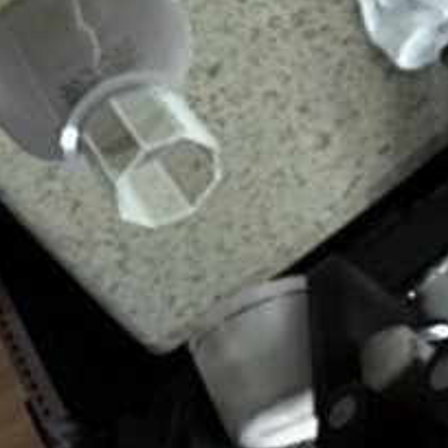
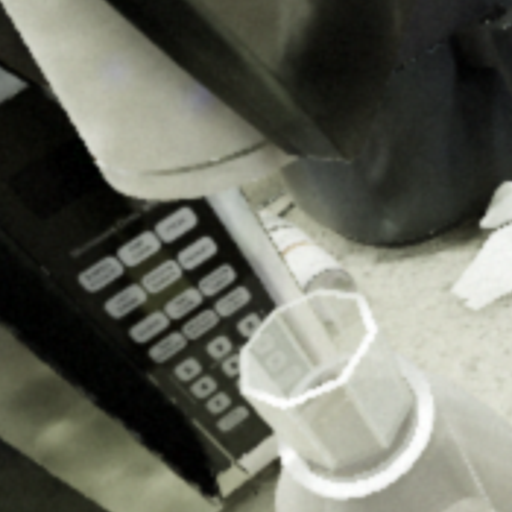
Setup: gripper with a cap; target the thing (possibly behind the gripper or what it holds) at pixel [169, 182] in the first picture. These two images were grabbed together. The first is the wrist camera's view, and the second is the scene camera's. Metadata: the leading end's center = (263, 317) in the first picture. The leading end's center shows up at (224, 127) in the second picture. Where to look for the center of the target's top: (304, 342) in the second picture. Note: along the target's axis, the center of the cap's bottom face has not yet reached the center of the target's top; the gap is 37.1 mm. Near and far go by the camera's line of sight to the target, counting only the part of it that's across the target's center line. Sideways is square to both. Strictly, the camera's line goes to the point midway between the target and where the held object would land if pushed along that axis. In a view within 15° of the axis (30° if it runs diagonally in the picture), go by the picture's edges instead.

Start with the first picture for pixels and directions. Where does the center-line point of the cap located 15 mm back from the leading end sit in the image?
(293, 382)
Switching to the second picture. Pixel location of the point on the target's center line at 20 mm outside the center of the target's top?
(247, 254)
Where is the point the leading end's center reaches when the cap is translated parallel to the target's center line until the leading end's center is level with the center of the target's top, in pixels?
(337, 322)
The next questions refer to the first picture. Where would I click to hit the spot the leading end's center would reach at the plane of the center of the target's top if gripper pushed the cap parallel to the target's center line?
(176, 200)
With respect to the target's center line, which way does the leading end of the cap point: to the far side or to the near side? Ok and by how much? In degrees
6 deg to the near side
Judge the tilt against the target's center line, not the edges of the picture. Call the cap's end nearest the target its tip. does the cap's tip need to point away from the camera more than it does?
yes
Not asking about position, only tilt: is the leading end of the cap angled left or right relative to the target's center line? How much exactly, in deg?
11 deg right
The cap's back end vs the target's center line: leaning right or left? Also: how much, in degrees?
11 deg left
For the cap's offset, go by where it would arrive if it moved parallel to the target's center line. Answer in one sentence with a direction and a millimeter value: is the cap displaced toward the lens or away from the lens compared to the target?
It is displaced 6.4 mm away from the lens.
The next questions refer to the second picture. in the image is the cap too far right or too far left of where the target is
too far right
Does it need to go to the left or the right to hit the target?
left
